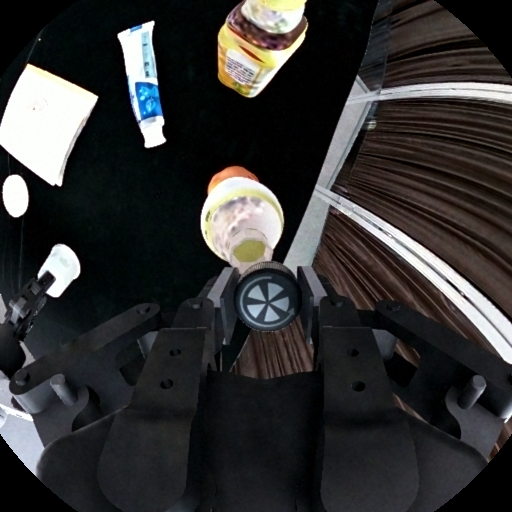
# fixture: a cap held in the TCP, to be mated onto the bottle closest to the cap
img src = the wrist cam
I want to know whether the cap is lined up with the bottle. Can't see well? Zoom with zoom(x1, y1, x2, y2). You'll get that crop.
zoom(170, 210, 310, 350)
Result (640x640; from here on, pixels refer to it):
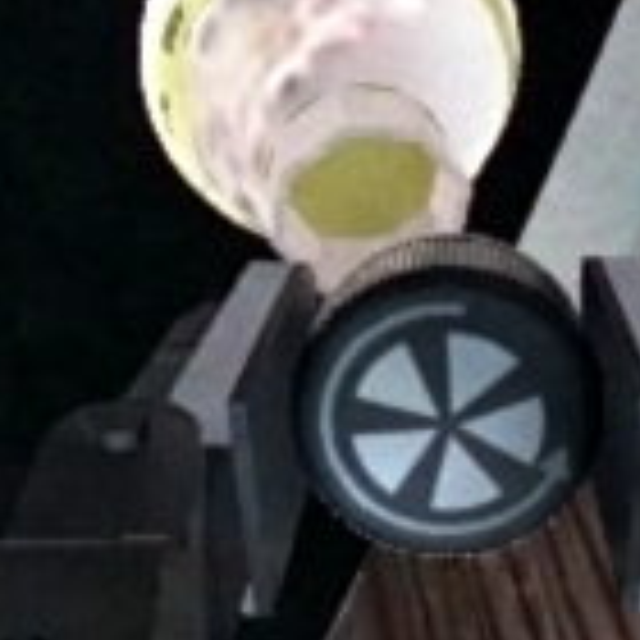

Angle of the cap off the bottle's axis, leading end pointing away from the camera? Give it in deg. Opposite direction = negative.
21

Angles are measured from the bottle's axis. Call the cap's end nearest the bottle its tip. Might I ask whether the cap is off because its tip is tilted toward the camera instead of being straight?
No
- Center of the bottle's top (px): (370, 216)

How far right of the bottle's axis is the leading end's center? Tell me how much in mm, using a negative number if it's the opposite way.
3.7
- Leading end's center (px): (448, 369)
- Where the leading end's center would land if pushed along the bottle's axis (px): (416, 269)
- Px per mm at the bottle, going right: 8.0

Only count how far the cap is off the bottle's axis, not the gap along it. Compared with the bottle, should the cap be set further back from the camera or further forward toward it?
Further forward

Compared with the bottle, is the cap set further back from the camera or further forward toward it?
Further back
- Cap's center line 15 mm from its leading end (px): (447, 420)
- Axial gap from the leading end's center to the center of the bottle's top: 20.9 mm

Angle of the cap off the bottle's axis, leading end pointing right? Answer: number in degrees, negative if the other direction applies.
7

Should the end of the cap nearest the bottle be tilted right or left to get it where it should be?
left
